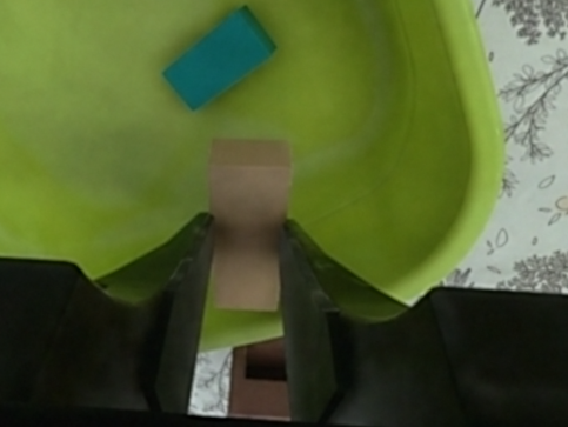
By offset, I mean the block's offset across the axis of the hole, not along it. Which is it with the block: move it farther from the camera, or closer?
Move it closer to the camera, 2 mm.
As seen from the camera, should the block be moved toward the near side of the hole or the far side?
near
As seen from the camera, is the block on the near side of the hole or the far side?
far
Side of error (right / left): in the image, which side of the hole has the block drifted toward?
Left
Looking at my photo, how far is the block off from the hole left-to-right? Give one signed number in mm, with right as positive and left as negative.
-11 mm
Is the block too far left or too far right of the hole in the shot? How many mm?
Left, 11 mm
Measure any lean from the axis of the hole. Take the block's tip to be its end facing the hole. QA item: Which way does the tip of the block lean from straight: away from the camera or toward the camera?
The tip leans 7° toward the camera.
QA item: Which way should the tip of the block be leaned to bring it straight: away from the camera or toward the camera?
The tip should be leaned 7° away from the camera.
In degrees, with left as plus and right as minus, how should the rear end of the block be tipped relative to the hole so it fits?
+2°
